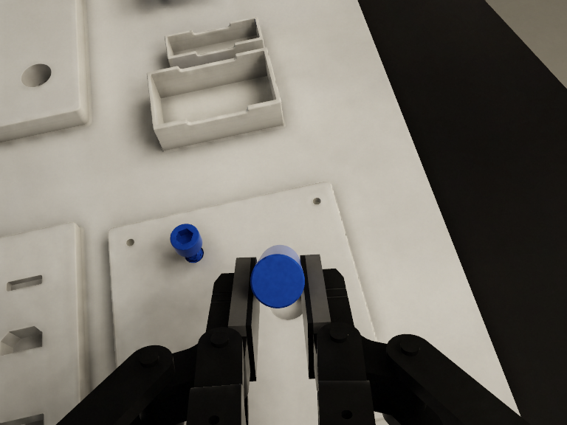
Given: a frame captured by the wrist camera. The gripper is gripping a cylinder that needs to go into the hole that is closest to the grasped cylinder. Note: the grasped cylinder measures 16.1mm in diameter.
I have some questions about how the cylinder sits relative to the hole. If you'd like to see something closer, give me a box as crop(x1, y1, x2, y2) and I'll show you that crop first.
crop(170, 100, 410, 340)
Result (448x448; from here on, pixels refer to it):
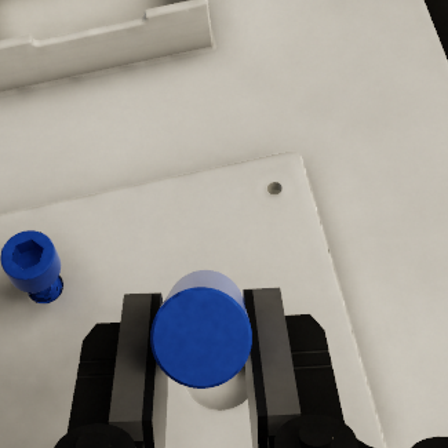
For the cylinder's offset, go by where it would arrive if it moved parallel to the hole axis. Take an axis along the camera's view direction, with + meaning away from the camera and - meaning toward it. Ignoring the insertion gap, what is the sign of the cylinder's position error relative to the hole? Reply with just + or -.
+
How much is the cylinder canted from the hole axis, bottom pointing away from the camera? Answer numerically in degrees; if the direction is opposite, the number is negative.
+28
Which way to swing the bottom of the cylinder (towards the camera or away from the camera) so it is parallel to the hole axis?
Towards
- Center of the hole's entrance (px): (220, 374)
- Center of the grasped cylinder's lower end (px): (205, 309)
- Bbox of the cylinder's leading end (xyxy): [166, 269, 244, 348]
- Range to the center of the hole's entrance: 24.8 cm
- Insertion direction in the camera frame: [0.08, 0.47, 0.88]
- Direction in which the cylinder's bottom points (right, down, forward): [0.01, 0.00, 1.00]
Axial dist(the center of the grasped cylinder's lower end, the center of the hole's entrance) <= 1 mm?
No
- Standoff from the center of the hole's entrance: 3.59 cm
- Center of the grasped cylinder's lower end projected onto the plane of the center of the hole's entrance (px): (217, 368)
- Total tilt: 28 degrees
